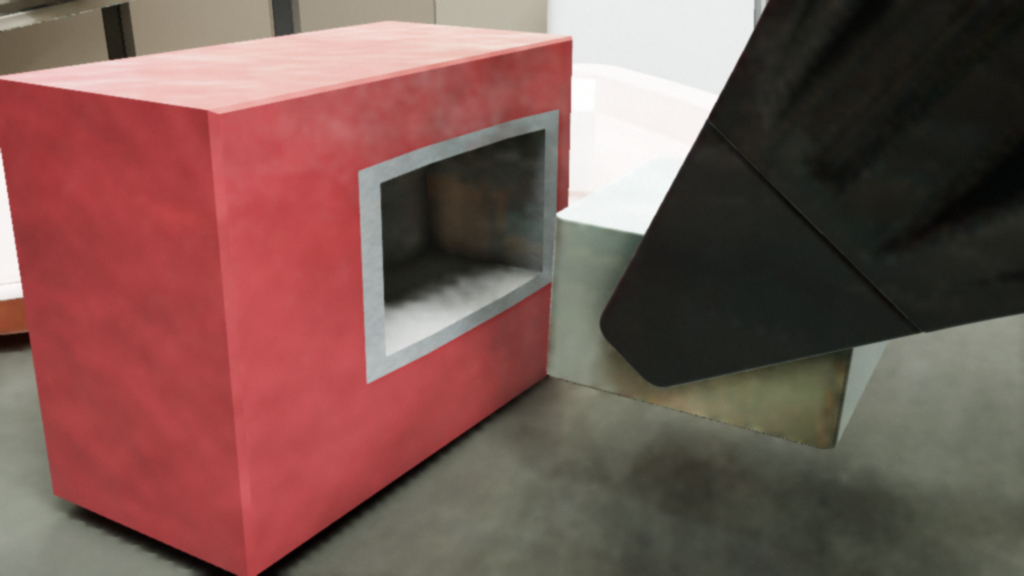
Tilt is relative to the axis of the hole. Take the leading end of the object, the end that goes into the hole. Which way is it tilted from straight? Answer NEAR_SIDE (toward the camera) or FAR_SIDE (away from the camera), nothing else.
NEAR_SIDE
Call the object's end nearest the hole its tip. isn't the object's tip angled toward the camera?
yes
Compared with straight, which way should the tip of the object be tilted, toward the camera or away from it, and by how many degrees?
Away from the camera, 5°
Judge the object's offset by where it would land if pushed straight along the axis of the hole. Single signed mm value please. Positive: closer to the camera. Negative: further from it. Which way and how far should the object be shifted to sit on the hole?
8.4
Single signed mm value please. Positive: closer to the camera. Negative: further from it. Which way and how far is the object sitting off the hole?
-8.4
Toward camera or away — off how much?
8.4 mm away from the camera.
